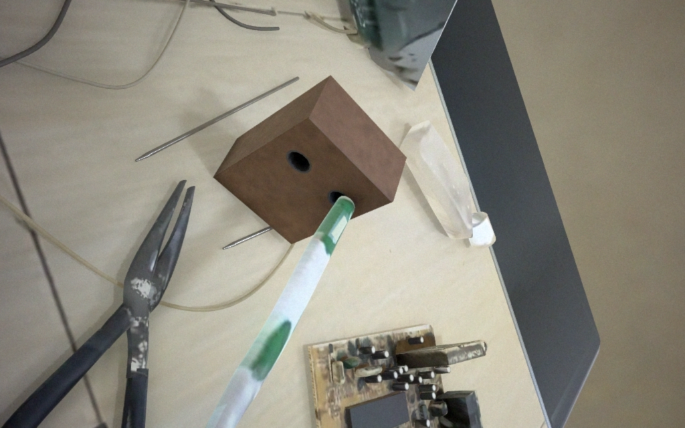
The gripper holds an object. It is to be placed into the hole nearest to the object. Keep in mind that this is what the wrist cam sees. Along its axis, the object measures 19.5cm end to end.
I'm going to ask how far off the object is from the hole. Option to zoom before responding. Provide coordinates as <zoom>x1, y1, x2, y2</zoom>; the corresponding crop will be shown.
<zoom>290, 190, 400, 300</zoom>
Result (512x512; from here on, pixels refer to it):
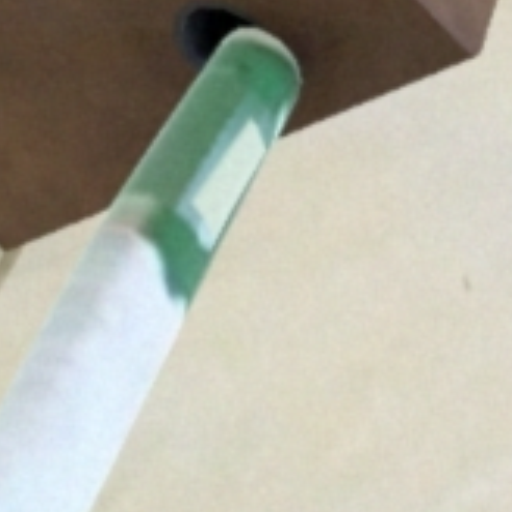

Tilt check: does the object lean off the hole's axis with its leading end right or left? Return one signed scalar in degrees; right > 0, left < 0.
6

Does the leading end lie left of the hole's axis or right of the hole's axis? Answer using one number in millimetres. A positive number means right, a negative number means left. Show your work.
Leading end at (261, 68), hole at (229, 49)
Gap along the axis ≈ 2.1 mm
Pushed straight in, it lands at (266, 54)
Its miss has a component of 36.6 px right
Scale that way ≈ 8.99 px/mm
Offset = 36.6 / 8.99 = 4.1 mm
Final answer: 4.1

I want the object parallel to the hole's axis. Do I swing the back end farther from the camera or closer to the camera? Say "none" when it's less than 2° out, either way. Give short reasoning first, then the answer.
If it were straight, the object would be seen about 50° from end-on
It's seen about 40° from end-on
Its back end leans 50 - 40 = 10° closer to the camera, so its leading end points farther from the camera
Final answer: Farther

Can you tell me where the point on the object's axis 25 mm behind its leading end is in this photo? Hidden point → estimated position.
(185, 201)

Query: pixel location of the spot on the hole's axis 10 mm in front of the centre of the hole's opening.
(203, 113)

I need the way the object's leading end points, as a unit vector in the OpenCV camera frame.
[0.32, -0.57, 0.76]

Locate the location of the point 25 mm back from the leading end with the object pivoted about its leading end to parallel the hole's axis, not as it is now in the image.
(196, 237)

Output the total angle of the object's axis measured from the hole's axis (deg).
12
